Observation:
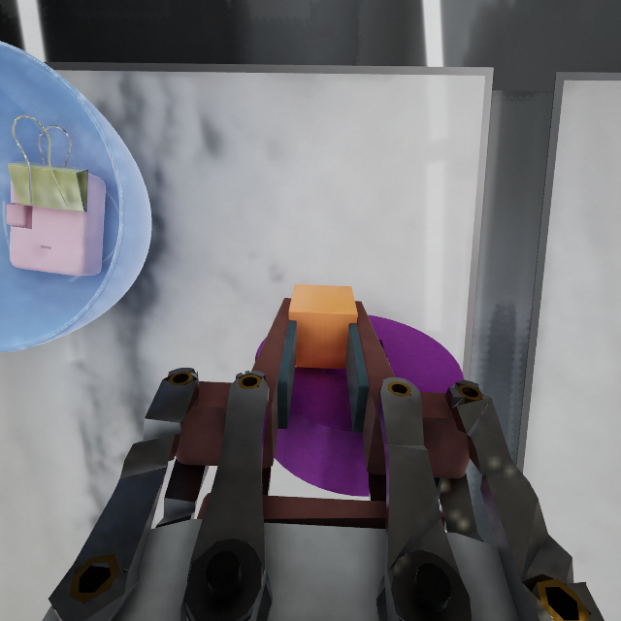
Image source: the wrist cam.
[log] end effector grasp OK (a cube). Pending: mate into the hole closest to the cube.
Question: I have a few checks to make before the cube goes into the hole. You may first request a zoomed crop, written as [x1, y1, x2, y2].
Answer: [220, 200, 490, 470]
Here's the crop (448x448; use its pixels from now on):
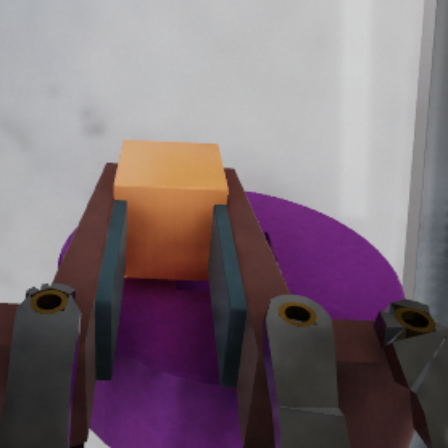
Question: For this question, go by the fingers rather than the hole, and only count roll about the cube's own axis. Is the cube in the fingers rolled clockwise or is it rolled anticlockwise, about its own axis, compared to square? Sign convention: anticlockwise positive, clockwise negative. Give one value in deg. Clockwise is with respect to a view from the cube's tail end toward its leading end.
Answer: 0
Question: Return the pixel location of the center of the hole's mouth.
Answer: (226, 258)
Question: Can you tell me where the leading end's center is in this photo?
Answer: (166, 249)
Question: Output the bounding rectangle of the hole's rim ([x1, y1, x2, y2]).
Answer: [173, 228, 289, 294]
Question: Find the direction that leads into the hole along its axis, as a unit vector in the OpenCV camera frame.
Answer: [-0.03, 0.90, 0.43]
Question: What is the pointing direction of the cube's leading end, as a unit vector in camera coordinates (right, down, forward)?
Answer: [-0.03, 0.90, 0.44]
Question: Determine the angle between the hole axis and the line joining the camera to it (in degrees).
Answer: 57
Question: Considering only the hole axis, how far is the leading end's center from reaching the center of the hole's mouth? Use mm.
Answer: 2 mm
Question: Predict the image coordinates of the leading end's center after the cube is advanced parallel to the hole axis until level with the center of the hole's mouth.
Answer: (166, 255)
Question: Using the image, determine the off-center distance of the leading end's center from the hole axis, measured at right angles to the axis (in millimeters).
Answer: 17
